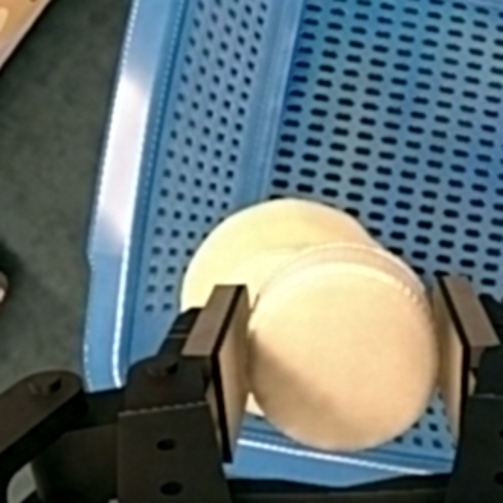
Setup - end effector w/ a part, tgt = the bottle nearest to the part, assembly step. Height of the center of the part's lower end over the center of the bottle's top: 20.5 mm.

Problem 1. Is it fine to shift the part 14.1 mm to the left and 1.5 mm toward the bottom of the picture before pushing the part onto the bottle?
Not yet. Swing the part's tail end 11 deg toward the top of the picture, pivoting on its leading end. Then make that move, and push it straight on.
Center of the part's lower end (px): (342, 330)
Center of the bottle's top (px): (283, 325)
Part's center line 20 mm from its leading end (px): (342, 363)
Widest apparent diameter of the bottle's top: 142 px
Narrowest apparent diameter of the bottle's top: 137 px
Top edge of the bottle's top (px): (283, 254)
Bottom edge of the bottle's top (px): (284, 394)
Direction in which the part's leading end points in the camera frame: [-0.03, -0.20, 0.98]
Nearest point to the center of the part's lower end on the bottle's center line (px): (277, 337)
